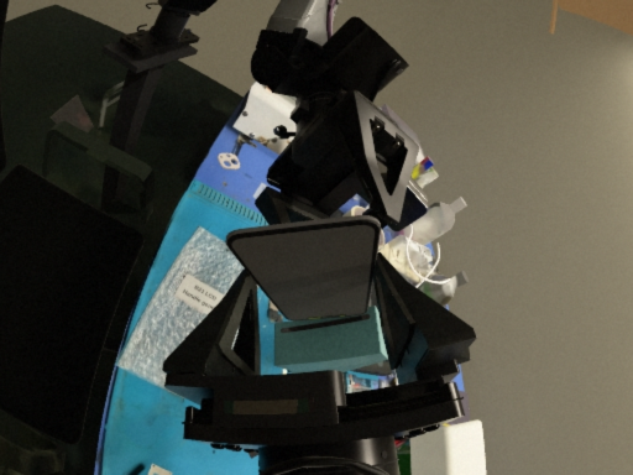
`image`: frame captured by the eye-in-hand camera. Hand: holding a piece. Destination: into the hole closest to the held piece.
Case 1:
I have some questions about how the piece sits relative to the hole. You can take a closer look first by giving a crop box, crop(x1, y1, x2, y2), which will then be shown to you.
crop(120, 110, 470, 460)
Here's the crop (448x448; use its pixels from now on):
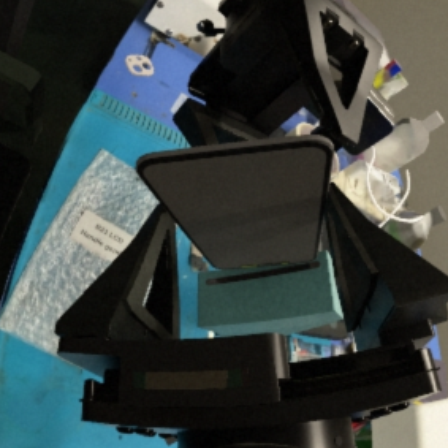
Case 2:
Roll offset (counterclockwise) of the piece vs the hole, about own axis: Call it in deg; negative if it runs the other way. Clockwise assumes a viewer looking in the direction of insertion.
-0.3
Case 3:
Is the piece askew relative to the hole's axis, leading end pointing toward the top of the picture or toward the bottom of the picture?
Up
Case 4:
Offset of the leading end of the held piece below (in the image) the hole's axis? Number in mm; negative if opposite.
-4.3
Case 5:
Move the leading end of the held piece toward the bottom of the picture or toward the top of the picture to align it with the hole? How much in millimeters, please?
4.3 mm down
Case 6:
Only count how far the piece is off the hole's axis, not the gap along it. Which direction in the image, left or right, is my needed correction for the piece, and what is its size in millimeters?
Left, 6.9 mm
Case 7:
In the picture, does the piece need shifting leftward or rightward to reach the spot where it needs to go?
It needs shifting leftward.
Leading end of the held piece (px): (265, 264)
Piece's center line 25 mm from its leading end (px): (261, 254)
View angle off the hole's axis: 26.3°
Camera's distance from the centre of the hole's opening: 25.6 cm
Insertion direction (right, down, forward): [0.37, 0.53, 0.76]
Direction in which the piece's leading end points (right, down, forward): [0.12, 0.52, 0.84]
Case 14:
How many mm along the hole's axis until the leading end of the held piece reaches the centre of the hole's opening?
Hard to tell from this far: roughly 0 to 14 mm. A closer look would settle it.
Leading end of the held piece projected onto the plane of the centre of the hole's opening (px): (268, 267)
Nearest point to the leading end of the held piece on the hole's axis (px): (255, 271)
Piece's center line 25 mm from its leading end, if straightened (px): (251, 253)
